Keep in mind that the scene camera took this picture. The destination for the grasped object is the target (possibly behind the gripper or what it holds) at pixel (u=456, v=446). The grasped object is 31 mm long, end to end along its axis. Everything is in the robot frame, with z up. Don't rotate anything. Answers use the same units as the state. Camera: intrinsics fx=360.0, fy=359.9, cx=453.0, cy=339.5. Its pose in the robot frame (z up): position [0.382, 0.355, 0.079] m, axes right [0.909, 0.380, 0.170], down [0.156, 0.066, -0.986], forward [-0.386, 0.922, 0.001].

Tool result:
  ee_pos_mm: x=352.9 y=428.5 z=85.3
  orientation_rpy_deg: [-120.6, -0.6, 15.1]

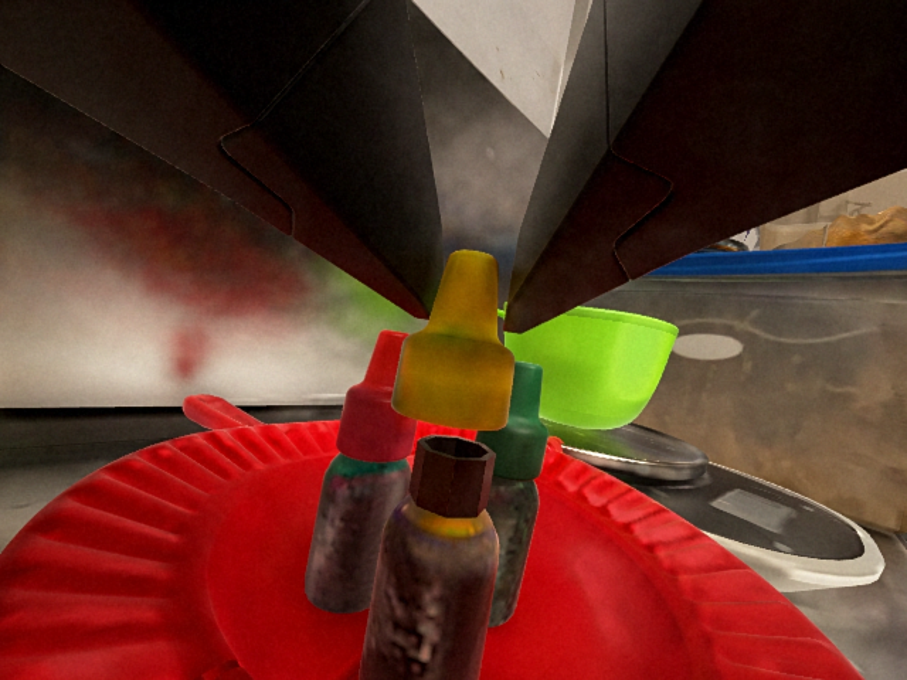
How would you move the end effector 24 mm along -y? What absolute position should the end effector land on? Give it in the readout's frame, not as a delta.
x=352.9 y=404.5 z=85.3

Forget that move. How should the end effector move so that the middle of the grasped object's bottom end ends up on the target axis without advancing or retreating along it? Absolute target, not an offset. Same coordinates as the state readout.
x=352.1 y=438.4 z=85.3
